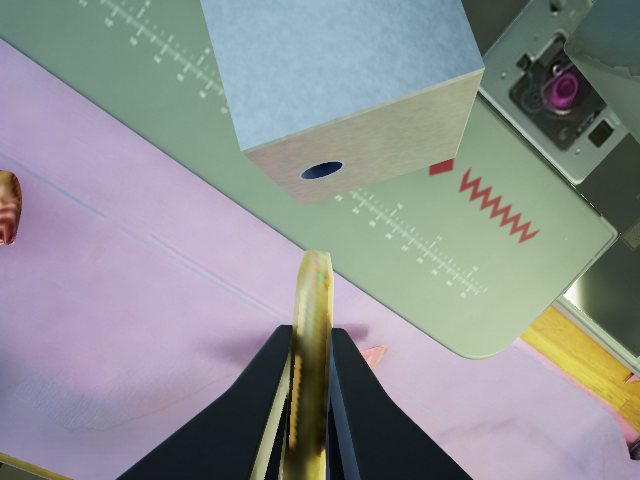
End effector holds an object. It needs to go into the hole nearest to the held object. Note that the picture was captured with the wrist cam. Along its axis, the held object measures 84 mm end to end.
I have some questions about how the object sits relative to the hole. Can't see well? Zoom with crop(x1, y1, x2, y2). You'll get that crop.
crop(150, 60, 460, 370)
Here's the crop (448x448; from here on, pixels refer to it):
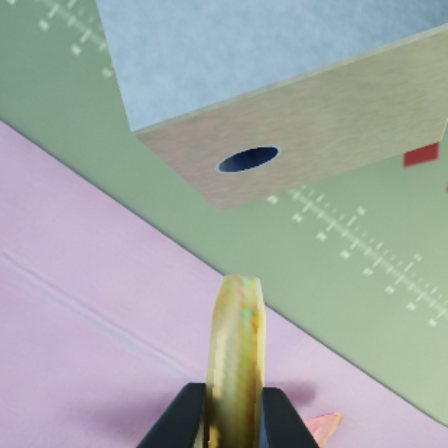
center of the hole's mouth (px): [248, 159]
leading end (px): [241, 272]
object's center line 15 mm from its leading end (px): [235, 367]
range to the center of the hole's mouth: 12.2 cm
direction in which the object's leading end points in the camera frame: [0.06, -0.99, 0.16]
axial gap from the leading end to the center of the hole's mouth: 17.9 mm
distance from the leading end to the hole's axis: 6.3 mm
